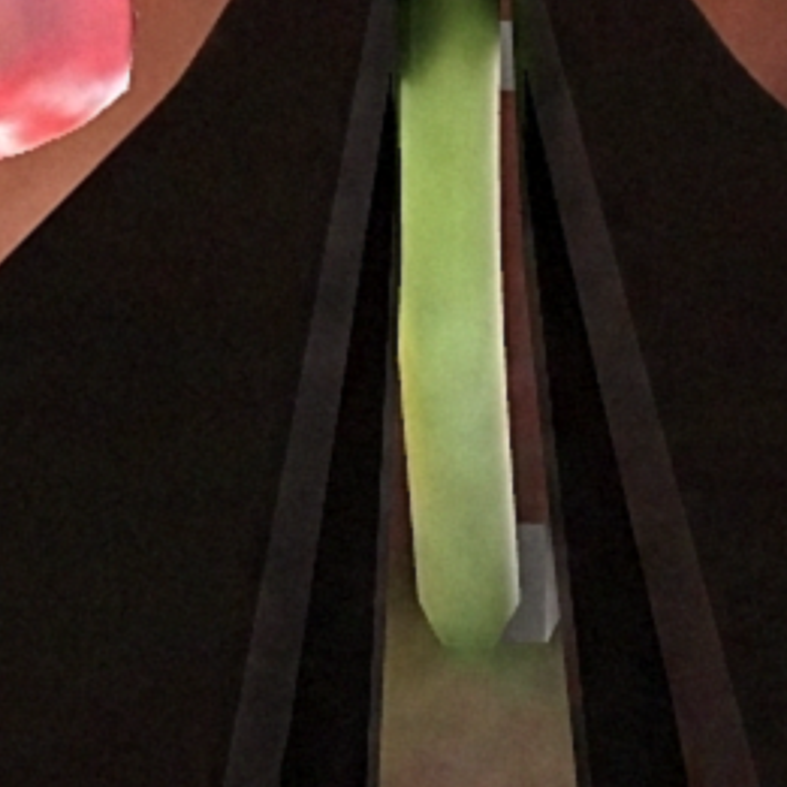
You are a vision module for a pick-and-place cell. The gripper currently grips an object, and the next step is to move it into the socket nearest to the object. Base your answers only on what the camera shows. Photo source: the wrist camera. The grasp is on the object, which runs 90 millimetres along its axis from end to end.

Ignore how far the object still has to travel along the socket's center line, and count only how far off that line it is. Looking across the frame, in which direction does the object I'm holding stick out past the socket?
To the left.

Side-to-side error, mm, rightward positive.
-3.3 mm

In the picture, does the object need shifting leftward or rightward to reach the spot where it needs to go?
It needs shifting rightward.

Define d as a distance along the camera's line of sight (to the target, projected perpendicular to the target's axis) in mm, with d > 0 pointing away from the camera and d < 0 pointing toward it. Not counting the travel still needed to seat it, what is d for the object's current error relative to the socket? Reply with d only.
-1.6
